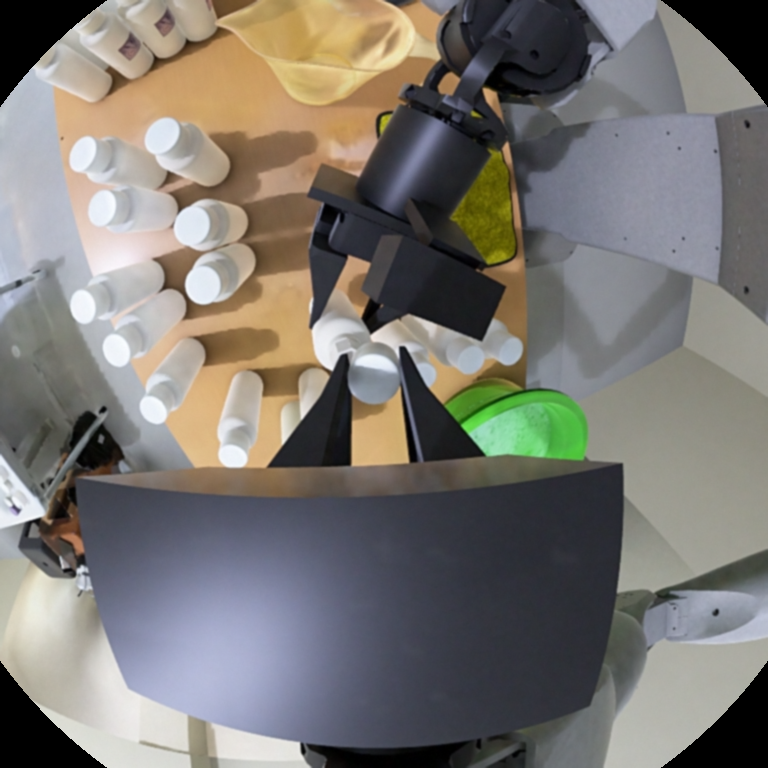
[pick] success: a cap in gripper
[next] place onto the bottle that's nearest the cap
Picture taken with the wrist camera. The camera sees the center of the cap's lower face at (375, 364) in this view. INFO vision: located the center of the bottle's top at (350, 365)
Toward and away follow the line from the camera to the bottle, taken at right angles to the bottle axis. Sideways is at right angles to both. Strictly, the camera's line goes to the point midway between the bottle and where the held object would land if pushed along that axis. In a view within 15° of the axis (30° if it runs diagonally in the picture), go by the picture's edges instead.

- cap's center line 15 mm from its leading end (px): (374, 374)
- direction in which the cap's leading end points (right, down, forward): [0.00, -0.37, 0.93]
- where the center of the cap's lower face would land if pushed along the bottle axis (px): (371, 358)
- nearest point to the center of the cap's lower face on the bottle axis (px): (353, 372)
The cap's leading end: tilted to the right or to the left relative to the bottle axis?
right
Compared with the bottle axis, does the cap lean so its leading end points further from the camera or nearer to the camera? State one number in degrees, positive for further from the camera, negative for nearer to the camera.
+11.8
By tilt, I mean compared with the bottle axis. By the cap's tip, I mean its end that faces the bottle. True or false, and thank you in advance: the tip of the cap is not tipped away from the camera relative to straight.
False
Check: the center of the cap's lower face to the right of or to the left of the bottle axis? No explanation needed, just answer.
right
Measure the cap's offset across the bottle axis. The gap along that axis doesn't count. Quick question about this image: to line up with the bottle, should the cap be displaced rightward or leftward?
It should be displaced leftward.
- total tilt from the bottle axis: 15.9°
